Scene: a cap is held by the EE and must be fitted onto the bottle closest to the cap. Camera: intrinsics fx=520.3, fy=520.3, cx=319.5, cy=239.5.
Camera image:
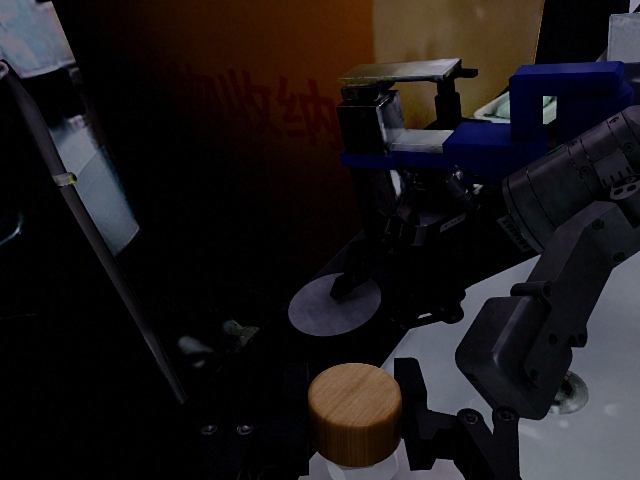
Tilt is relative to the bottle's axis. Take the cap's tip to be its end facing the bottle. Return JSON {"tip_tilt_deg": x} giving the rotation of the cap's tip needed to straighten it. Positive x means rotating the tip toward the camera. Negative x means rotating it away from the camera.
{"tip_tilt_deg": -6}

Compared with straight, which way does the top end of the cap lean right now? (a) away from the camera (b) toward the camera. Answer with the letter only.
a

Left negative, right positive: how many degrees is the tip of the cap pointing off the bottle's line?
-12°

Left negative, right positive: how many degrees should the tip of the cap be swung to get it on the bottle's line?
12°
